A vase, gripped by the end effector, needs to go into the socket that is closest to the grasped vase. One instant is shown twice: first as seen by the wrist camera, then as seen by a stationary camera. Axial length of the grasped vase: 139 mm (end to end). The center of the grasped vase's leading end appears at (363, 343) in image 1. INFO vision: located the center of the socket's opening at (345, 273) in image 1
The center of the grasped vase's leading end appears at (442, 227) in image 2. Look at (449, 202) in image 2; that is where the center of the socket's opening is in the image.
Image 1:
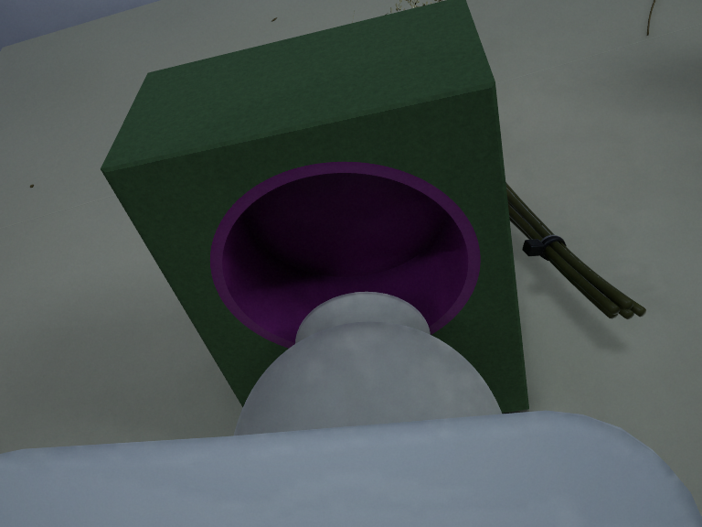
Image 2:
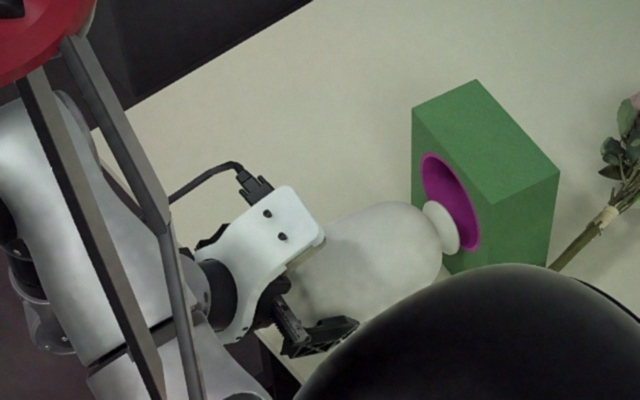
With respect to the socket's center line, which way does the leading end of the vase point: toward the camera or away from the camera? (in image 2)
away

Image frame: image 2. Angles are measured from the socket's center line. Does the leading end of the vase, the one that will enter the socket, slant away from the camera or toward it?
away

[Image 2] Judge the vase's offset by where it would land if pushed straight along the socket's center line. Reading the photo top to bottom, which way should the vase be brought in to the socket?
Toward the top

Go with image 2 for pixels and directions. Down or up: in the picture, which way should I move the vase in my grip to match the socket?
up

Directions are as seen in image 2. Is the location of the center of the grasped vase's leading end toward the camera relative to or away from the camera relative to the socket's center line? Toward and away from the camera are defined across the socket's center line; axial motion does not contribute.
away

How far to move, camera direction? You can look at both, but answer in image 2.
24.8 mm toward the camera.

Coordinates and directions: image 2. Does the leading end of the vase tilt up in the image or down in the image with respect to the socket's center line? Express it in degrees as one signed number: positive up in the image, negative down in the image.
-1

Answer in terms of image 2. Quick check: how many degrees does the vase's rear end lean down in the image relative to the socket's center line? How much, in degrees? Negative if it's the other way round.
-1
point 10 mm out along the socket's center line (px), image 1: (345, 295)
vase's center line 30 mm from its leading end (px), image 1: (366, 411)
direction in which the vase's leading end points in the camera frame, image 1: [-0.03, -0.59, 0.81]
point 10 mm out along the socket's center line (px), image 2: (438, 207)
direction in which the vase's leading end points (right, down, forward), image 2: [0.85, -0.38, 0.36]
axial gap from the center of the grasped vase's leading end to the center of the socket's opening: 0.0050 m
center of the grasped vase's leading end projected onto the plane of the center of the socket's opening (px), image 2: (447, 224)
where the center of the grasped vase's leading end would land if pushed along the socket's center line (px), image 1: (362, 332)

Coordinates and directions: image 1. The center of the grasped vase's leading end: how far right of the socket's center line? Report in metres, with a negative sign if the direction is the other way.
0.0055

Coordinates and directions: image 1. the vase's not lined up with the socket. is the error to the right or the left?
to the right
